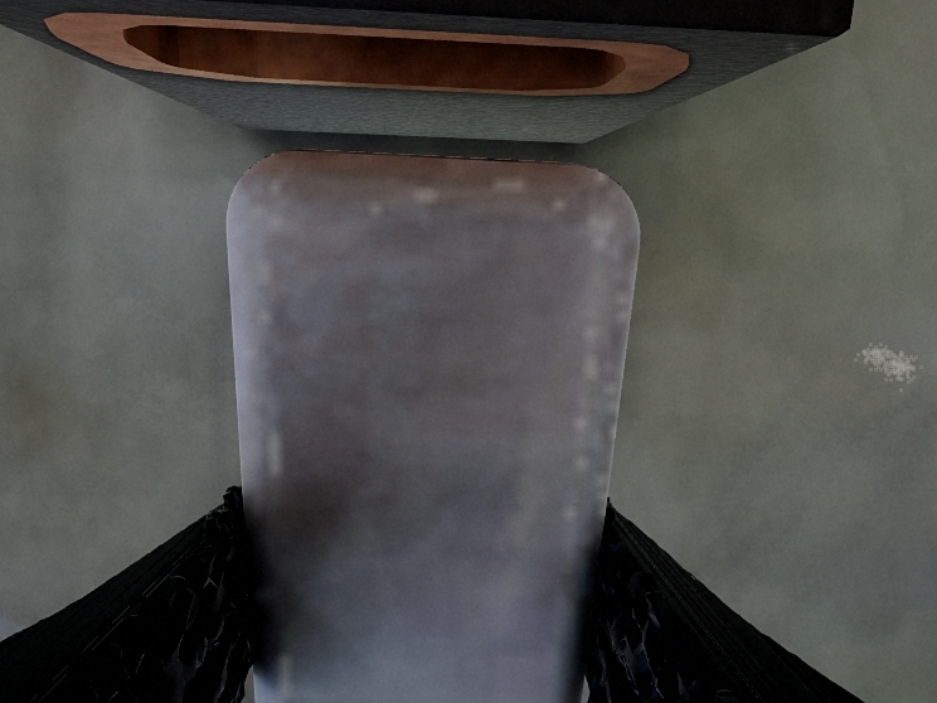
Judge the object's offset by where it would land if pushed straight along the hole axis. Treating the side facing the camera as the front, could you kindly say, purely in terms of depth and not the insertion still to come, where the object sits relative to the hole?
Behind it

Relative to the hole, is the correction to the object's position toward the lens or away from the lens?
Toward the lens

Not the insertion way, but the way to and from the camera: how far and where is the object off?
4.1 mm too far from the camera

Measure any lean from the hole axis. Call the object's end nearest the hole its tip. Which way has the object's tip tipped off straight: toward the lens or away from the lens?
Toward the lens, by 5°.

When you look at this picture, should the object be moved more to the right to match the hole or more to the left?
left
